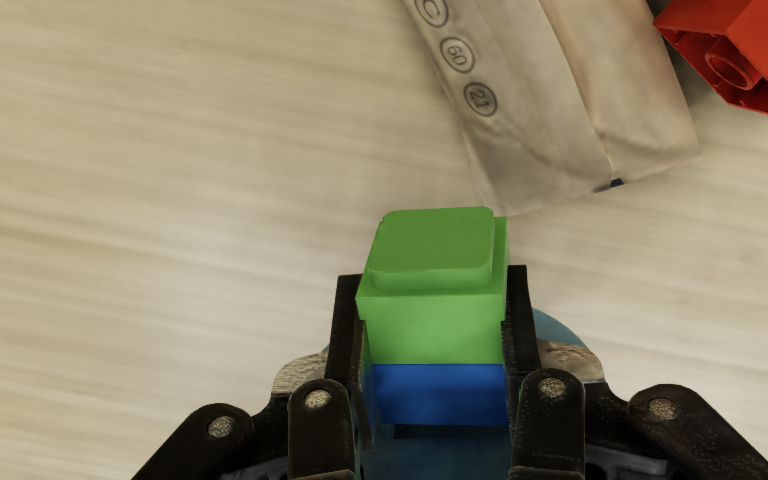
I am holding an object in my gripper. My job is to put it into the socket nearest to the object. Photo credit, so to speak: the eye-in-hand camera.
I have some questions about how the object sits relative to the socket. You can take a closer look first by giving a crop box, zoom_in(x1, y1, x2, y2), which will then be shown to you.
zoom_in(280, 120, 640, 480)
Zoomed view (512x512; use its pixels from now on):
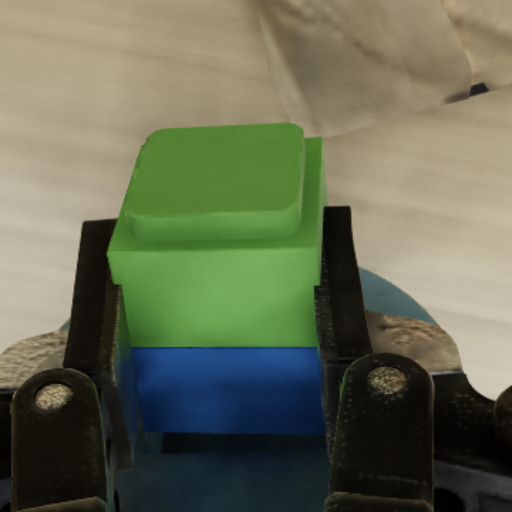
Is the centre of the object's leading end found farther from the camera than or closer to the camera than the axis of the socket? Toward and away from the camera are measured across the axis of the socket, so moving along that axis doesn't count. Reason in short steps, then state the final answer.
Leading end at [244, 368], socket at [237, 382]
Gap along the axis ≈ 4.9 mm
Pushed straight in, it lands at [247, 387]
Its miss has a component of 6.6 px closer to the camera
Scale that way ≈ 4.0 px/mm
Offset = 6.6 / 4.0 = 1.6 mm
=> closer
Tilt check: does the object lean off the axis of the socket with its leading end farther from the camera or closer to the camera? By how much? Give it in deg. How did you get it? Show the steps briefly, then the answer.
Leading end at [244, 368]
30 mm back along its center line: [226, 233]
If it were straight, that would be at [229, 237]
The difference has a component of 4.7 px farther from the camera
At about 3.73 px/mm, that's 4.7 / 3.73 = 1.3 mm
Its back end leans asin(1.3 / 30) = 2° that way, so its leading end points closer to the camera
=> closer, 2°
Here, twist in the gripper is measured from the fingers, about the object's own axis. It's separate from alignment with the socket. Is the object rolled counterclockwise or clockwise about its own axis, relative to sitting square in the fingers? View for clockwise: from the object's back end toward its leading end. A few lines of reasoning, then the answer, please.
Across its leading end, its midline runs from [158, 368] to [334, 368]
Square in the fingers, that would run from [157, 374] to [334, 362]
So it's rolled about 6° clockwise
=> clockwise
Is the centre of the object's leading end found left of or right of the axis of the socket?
right
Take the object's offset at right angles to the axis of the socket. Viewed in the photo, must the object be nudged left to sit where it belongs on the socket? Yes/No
Yes
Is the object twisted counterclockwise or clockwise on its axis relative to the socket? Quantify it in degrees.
clockwise, 4°
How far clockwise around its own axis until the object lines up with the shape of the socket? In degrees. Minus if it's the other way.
-4
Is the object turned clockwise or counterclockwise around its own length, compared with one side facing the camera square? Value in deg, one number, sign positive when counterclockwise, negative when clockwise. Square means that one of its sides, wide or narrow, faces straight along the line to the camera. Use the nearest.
-10
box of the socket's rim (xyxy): [142, 317, 332, 454]
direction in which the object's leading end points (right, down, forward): [0.15, 0.84, 0.52]
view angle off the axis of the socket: 44°
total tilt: 2°
